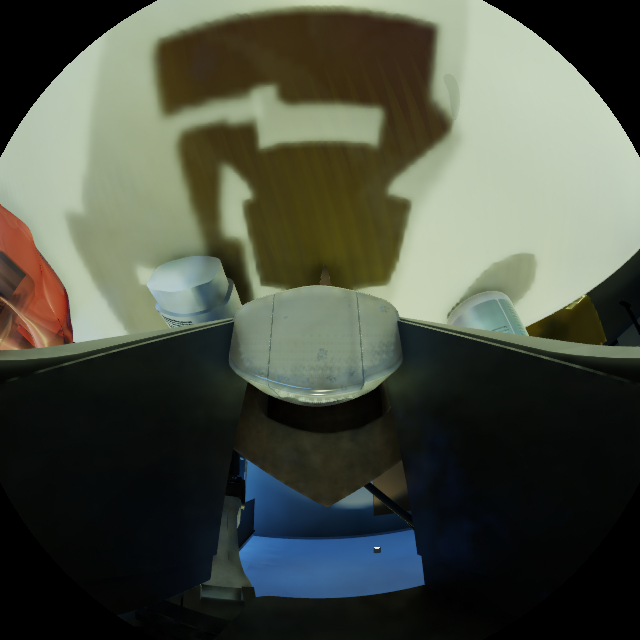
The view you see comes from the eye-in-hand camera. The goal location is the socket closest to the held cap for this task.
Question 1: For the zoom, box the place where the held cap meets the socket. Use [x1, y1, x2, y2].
[210, 250, 440, 480]
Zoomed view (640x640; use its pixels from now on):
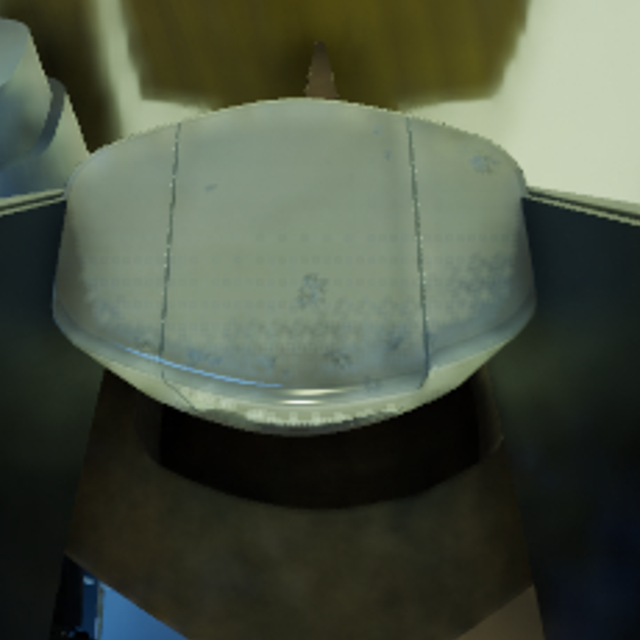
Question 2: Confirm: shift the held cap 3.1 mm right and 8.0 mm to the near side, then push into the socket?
Not yet. Tilt the held cap's back end 13° to the far side, pivoting on its leading end. Then make that move, and guide it straight in.
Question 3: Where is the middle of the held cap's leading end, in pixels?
(297, 313)
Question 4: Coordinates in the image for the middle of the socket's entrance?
(322, 385)
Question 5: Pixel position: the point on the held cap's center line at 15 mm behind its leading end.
(294, 275)
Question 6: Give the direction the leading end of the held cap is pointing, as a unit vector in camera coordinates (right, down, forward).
[0.01, 0.43, 0.90]
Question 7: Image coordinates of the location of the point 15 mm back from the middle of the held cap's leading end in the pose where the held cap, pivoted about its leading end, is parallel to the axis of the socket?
(296, 246)
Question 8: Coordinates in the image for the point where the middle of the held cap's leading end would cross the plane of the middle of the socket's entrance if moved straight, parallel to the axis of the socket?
(298, 327)
